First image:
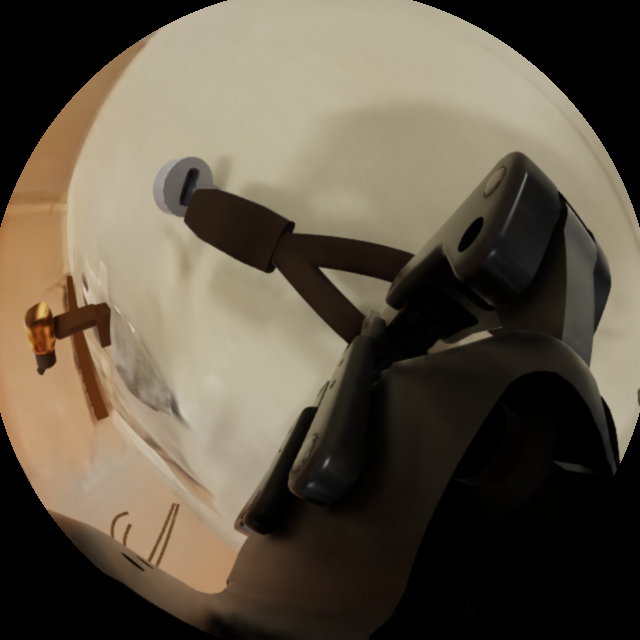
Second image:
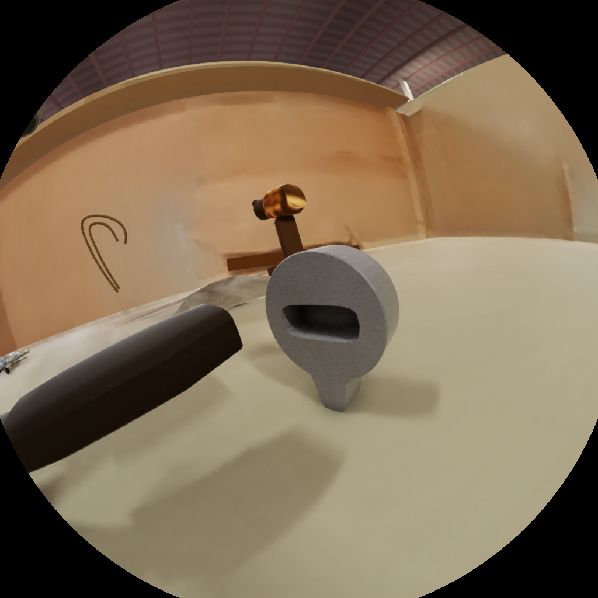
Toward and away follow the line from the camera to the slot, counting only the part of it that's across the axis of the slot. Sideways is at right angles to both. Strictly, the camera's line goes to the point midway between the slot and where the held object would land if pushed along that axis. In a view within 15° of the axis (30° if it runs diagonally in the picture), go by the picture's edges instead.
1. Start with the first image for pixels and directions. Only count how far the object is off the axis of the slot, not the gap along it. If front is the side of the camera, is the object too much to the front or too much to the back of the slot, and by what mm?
Too much to the front, 12.0 mm.

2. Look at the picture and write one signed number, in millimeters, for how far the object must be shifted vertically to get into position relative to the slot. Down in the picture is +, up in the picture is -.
-15.7 mm

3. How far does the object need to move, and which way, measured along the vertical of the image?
15.7 mm toward the top

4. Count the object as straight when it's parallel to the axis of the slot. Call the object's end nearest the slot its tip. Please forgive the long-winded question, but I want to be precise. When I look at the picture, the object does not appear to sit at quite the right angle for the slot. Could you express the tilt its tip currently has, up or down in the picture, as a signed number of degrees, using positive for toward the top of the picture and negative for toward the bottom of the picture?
+7°

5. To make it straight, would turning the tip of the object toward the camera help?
No

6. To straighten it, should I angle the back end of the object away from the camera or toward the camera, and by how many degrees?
Toward the camera, 4 degrees

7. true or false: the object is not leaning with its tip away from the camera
true
